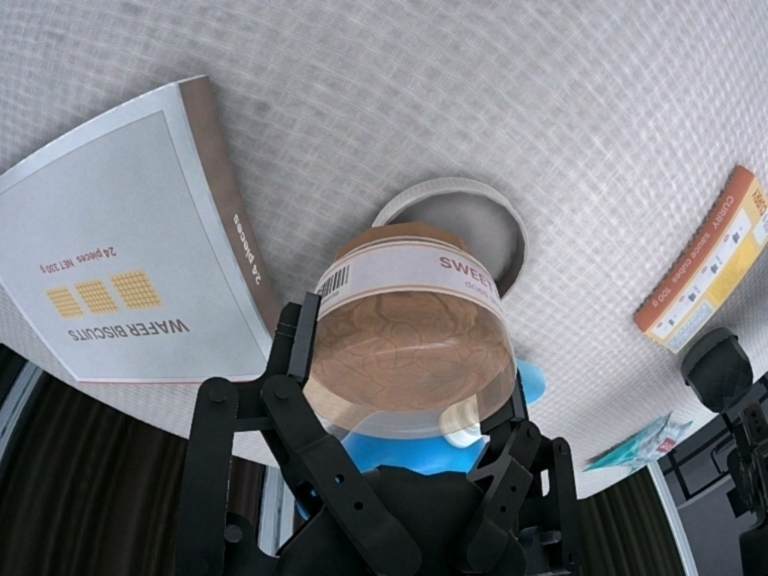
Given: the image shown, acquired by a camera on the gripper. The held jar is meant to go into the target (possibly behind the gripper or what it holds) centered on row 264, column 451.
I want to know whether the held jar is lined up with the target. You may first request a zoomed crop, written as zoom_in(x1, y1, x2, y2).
zoom_in(220, 130, 650, 560)
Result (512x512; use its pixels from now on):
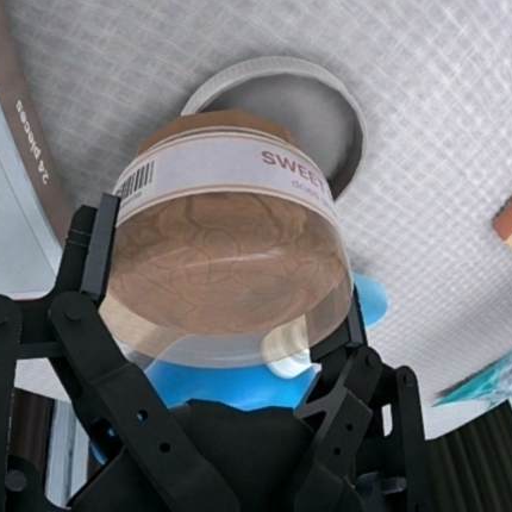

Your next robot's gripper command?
Tilt the held jar's rear end 4 deg right and 4 deg to the near side, pivoting on its leading end. Move the held jar 25 mm right and 2 mm to the near side. Then push it straight in.

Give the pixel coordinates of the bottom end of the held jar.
(220, 187)

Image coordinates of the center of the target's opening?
(275, 160)

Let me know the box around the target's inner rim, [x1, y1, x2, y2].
[182, 74, 362, 227]

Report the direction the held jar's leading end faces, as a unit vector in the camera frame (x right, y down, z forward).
[0.01, -0.69, 0.72]

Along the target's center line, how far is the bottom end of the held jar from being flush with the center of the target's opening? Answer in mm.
6 mm

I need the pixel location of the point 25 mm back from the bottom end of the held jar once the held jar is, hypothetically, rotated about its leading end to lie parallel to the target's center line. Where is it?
(226, 229)

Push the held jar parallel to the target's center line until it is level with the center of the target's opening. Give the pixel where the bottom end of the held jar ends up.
(218, 178)

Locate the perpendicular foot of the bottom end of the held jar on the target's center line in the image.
(278, 168)
